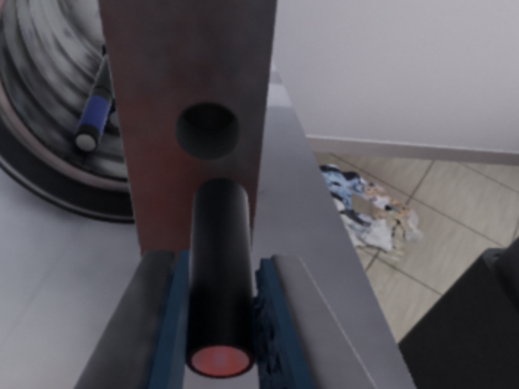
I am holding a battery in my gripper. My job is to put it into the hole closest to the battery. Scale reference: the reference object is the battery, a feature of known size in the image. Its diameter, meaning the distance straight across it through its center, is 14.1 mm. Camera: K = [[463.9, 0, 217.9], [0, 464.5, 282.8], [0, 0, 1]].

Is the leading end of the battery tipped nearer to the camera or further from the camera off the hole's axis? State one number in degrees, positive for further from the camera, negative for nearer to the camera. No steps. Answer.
2

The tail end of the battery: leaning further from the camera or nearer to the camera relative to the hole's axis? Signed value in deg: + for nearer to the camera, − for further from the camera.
2

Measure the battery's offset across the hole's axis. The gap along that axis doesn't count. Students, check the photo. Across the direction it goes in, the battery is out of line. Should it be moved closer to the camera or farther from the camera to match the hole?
Closer

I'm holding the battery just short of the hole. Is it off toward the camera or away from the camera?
It's off away from the camera.

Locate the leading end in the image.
[220, 195]

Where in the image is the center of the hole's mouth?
[207, 132]

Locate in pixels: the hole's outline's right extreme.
[240, 133]

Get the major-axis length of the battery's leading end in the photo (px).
51 px

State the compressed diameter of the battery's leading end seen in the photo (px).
40 px

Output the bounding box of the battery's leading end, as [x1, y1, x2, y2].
[195, 174, 246, 214]

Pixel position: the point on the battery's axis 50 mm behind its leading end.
[220, 359]

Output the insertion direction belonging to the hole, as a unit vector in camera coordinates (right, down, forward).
[0.02, -0.78, 0.63]

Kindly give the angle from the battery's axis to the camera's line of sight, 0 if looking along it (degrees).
39 degrees

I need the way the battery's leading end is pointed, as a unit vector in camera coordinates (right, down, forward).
[0.00, -0.76, 0.65]

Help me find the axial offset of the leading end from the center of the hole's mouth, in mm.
7.4 mm

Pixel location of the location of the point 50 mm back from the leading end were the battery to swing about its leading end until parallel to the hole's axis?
[216, 363]
